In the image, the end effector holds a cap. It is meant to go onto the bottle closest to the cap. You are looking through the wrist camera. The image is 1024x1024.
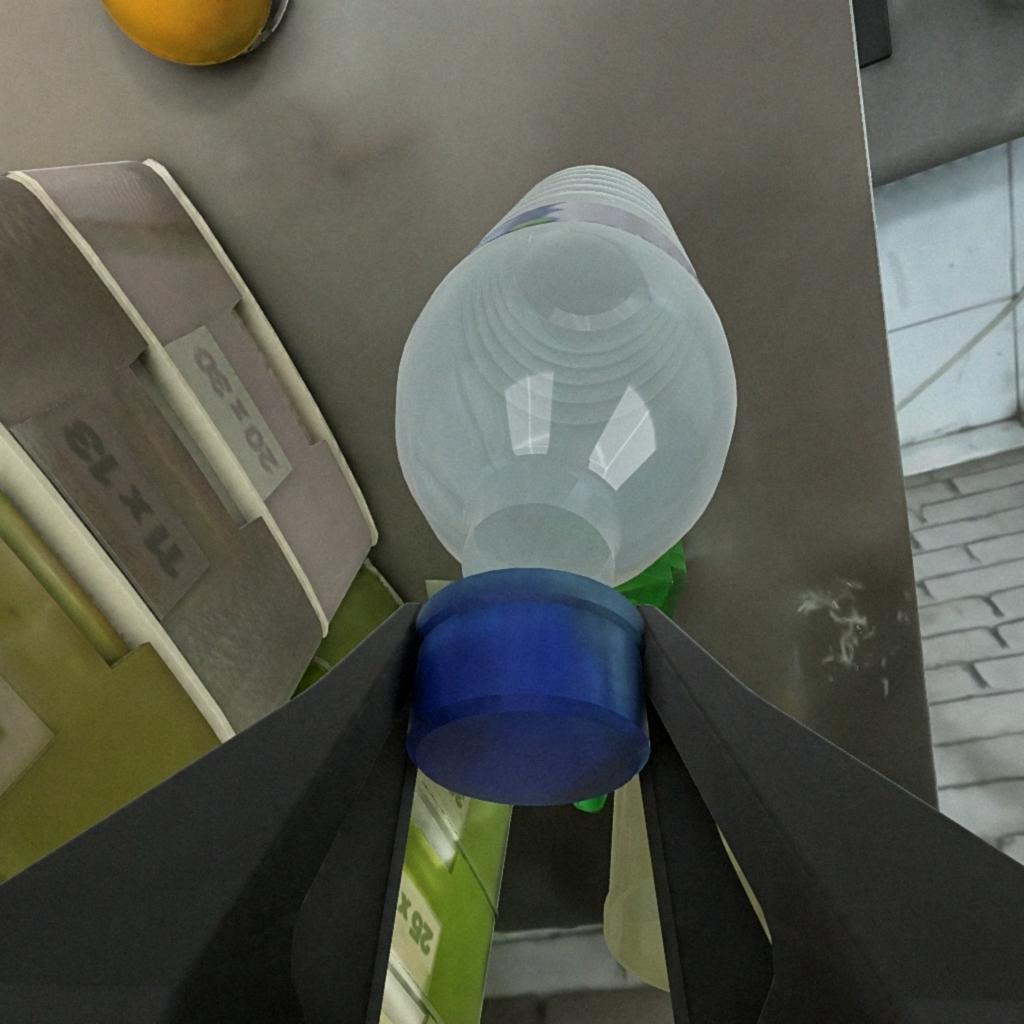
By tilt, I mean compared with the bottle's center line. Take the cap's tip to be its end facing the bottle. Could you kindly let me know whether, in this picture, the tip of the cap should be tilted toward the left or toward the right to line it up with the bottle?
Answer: The tip should be tilted toward the right.
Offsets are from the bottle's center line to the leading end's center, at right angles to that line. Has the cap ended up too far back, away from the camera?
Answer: Yes
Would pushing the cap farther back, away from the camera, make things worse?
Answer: Yes
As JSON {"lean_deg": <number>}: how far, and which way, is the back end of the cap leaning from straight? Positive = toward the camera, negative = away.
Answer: {"lean_deg": -17}
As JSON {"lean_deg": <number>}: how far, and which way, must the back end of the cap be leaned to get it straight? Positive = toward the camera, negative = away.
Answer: {"lean_deg": 17}
